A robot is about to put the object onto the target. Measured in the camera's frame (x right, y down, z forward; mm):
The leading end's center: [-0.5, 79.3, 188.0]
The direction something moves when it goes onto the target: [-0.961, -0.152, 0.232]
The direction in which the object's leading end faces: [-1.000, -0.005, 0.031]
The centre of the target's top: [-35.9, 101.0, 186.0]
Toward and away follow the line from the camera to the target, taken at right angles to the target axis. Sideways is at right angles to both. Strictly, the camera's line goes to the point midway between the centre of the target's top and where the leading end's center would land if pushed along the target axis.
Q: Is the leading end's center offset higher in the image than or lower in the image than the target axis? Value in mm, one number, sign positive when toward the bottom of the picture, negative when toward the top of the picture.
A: -28.2
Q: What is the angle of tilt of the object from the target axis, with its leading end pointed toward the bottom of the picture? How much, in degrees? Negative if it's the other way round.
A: +13
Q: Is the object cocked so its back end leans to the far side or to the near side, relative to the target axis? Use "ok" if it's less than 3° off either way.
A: far side
